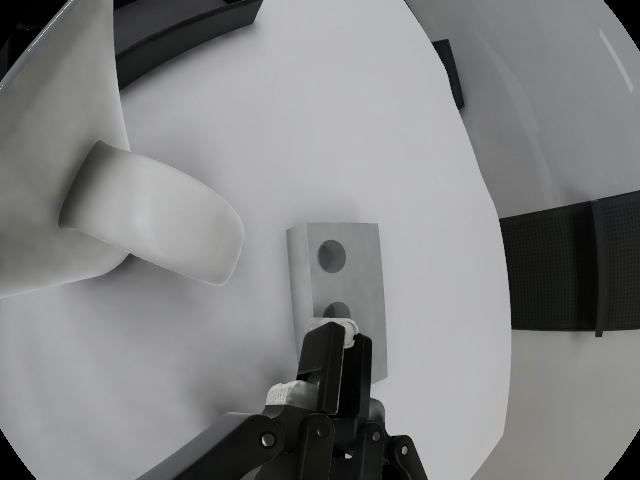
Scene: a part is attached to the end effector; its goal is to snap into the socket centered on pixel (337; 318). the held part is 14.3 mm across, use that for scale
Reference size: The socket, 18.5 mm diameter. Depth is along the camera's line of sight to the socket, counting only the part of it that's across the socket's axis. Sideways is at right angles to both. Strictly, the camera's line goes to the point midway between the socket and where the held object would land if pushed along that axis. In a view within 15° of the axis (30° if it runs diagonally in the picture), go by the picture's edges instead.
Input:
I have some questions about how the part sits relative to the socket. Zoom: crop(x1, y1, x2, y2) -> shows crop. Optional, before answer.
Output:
crop(240, 280, 370, 410)
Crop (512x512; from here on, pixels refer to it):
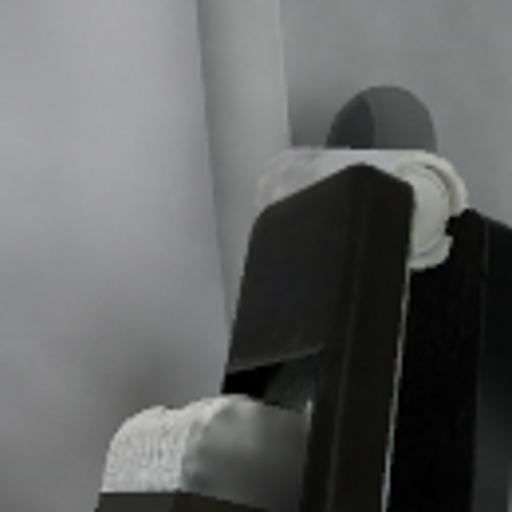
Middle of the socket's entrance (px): [382, 149]
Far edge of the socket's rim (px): [432, 166]
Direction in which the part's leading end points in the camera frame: [-0.49, 0.25, 0.83]
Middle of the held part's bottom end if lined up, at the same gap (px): [387, 151]
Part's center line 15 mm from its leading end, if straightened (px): [359, 222]
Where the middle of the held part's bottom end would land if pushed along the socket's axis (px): [295, 198]
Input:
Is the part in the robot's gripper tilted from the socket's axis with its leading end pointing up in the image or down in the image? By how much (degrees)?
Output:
7.6° down
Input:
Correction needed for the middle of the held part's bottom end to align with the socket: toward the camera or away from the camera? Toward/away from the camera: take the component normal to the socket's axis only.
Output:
Away
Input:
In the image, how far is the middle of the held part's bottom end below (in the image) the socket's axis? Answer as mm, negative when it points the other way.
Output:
+10.0
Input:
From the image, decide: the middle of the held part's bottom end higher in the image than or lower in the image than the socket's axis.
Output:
Lower
